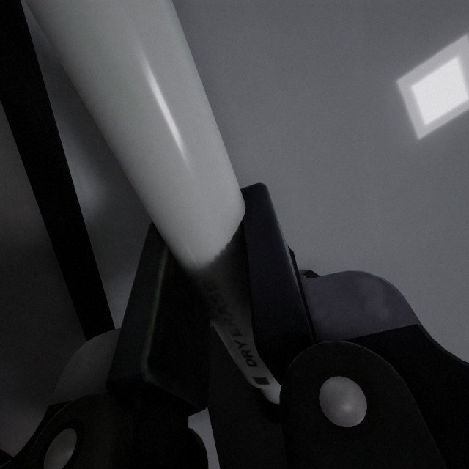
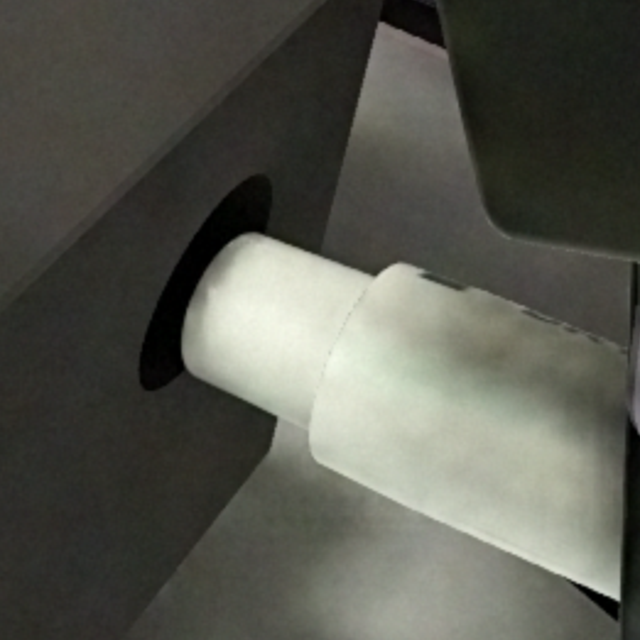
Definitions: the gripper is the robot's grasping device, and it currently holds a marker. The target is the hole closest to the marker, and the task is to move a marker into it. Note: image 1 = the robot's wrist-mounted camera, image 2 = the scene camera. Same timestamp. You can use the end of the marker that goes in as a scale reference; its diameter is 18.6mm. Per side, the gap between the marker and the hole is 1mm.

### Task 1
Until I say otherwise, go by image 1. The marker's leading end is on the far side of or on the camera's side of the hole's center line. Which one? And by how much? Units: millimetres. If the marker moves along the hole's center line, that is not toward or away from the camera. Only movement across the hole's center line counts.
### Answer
1.5 mm to the far side
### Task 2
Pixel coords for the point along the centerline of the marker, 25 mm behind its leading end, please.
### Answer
[258, 336]
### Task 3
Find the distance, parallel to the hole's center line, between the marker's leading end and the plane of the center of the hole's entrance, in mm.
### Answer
1.3 mm
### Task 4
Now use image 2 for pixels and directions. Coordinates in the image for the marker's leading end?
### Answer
[218, 300]
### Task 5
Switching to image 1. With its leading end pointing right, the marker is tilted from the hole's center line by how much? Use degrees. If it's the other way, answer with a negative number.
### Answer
-1
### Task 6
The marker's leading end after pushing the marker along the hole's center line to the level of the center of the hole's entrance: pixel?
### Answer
[282, 386]
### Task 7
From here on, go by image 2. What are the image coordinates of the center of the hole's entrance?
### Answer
[208, 282]
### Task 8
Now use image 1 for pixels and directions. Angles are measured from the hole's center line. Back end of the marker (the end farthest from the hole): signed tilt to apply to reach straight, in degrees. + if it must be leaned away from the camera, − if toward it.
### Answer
8°
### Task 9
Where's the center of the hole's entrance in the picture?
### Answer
[284, 389]
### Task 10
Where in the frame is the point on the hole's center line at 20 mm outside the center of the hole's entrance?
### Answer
[262, 347]
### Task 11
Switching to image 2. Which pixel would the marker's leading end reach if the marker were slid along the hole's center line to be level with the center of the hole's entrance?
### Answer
[205, 294]
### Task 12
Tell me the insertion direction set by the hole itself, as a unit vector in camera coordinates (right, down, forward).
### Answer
[-0.88, -0.43, 0.18]
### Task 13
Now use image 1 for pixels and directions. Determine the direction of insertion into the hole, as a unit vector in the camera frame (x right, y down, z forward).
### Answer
[0.40, 0.85, 0.34]
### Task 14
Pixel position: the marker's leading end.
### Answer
[280, 383]
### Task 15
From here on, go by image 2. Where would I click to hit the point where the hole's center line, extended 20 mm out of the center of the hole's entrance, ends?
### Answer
[413, 391]
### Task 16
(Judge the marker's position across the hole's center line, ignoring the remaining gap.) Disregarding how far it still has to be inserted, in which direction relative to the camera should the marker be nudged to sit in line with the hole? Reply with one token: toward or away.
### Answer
toward
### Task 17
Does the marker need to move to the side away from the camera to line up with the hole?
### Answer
No
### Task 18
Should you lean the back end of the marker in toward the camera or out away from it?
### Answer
away
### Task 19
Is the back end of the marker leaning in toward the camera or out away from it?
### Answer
toward
